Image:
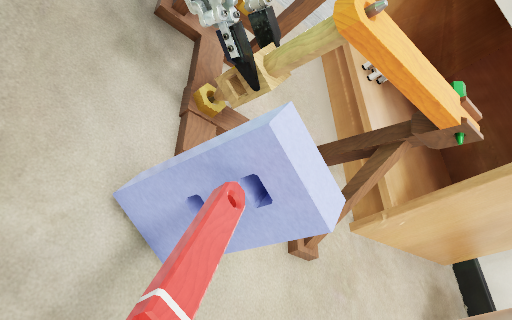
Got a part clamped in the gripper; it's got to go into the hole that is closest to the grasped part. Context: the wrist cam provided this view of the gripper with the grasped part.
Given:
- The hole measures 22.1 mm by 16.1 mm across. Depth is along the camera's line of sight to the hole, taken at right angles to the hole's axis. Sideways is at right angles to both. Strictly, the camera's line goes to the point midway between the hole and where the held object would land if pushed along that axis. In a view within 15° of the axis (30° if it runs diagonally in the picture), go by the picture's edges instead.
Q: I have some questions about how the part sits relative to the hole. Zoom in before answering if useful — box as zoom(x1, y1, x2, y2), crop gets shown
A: zoom(140, 110, 320, 290)
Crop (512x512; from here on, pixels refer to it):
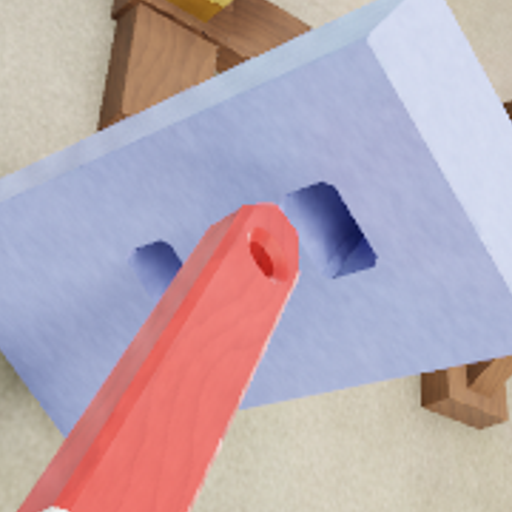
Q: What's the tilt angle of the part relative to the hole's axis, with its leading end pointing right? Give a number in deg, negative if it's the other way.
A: -7
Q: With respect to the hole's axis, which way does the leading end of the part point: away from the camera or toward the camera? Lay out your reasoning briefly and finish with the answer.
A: If it were straight, the part would be seen about 45° from end-on
It's seen about 31° from end-on
Its tail end leans 45 - 31 = 14° toward the camera, so its leading end points away from the camera
Final answer: Away
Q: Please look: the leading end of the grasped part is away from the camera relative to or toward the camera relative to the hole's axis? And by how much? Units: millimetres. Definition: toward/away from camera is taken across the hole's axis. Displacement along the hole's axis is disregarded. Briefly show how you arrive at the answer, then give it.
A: Leading end at [266, 229], hole at [327, 231]
Gap along the axis ≈ 12.3 mm
Pushed straight in, it lands at [293, 198]
Its miss has a component of 4.0 px toward the camera
Scale that way ≈ 3.47 px/mm
Offset = 4.0 / 3.47 = 1.2 mm
Final answer: Toward, 1.2 mm
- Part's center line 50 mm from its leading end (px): [188, 368]
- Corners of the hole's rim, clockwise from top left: [273, 198], [330, 178], [382, 264], [324, 281]
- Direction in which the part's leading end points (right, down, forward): [0.20, -0.37, 0.91]
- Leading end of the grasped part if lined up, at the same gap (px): [301, 263]
